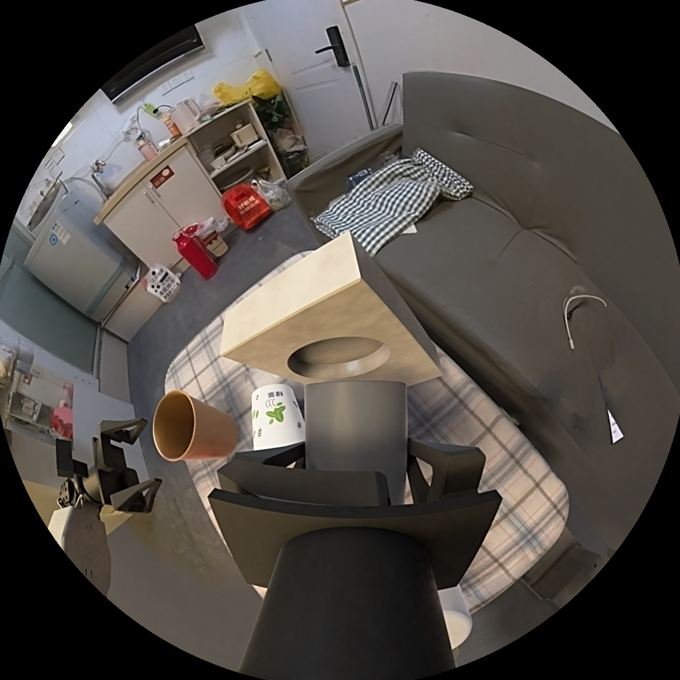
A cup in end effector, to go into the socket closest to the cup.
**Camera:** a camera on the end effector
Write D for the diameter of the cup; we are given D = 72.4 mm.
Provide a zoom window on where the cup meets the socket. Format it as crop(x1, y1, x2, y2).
crop(270, 300, 480, 510)
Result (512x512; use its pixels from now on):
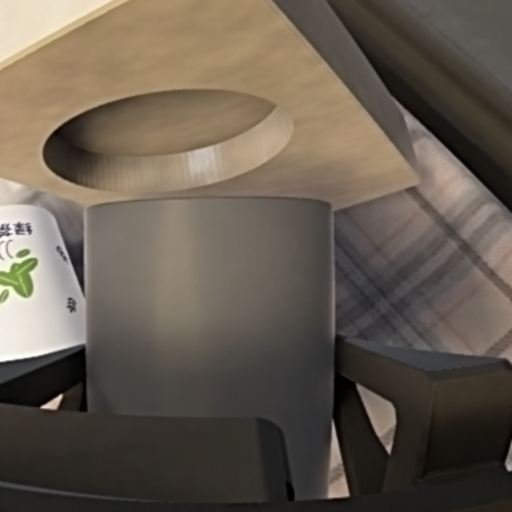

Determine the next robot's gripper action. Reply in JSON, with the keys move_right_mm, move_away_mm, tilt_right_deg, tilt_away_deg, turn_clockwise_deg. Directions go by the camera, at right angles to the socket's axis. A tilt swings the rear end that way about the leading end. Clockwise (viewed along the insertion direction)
{"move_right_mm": -9.2, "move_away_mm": -8.8, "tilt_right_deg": 7, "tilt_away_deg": -11, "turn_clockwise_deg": 0}

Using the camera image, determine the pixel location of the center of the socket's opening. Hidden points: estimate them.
x=168, y=150

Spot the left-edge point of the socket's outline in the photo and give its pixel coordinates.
x=46, y=166

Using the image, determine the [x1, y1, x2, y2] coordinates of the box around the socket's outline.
[42, 88, 292, 192]

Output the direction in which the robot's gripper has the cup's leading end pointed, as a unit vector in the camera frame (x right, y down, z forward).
[-0.01, -0.96, 0.29]

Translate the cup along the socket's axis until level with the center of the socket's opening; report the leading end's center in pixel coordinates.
x=200, y=157

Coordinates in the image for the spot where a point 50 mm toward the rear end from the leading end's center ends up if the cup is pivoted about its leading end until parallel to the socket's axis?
x=232, y=381
